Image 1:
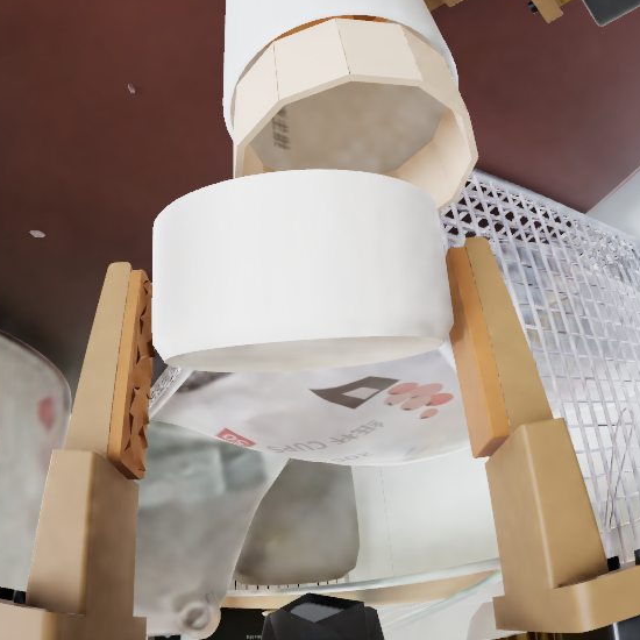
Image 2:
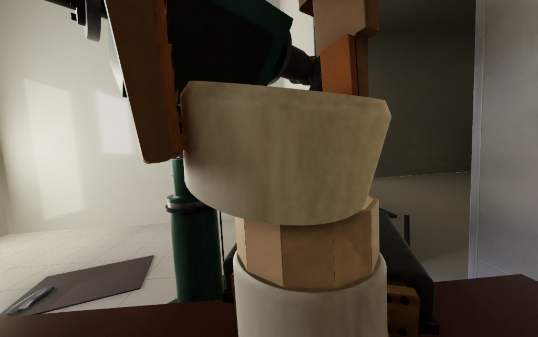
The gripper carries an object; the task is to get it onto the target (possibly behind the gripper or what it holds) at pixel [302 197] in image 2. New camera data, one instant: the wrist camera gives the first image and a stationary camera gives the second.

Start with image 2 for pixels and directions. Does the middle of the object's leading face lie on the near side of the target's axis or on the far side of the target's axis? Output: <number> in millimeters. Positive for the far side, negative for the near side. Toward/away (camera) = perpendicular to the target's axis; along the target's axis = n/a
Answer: -10.1
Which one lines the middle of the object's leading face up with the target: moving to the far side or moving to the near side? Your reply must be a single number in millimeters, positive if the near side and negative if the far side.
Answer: -10.1
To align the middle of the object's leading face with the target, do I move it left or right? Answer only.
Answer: Right
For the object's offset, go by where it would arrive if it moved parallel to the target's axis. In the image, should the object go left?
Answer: No
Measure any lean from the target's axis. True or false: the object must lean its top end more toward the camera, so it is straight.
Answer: False
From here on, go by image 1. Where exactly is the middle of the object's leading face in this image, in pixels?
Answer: [296, 230]
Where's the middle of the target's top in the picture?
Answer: [357, 174]
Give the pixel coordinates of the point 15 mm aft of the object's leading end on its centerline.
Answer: [301, 311]
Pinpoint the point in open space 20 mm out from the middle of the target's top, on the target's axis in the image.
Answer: [375, 261]
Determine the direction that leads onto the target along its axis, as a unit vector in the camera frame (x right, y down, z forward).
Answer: [-0.06, -0.77, 0.63]
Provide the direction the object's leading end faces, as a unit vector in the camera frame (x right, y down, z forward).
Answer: [-0.06, -0.93, 0.36]
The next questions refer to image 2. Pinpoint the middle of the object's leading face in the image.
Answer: [275, 173]
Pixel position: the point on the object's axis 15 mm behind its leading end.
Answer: [281, 123]
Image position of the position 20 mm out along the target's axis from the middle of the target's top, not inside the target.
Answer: [299, 140]
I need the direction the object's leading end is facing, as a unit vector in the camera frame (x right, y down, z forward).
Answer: [-0.10, 0.93, 0.35]
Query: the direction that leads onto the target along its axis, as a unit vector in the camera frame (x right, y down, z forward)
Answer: [0.06, 1.00, 0.08]
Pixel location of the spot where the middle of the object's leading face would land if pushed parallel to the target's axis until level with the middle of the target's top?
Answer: [277, 205]
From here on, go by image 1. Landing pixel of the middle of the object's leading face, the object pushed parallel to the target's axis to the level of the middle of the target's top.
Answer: [292, 189]
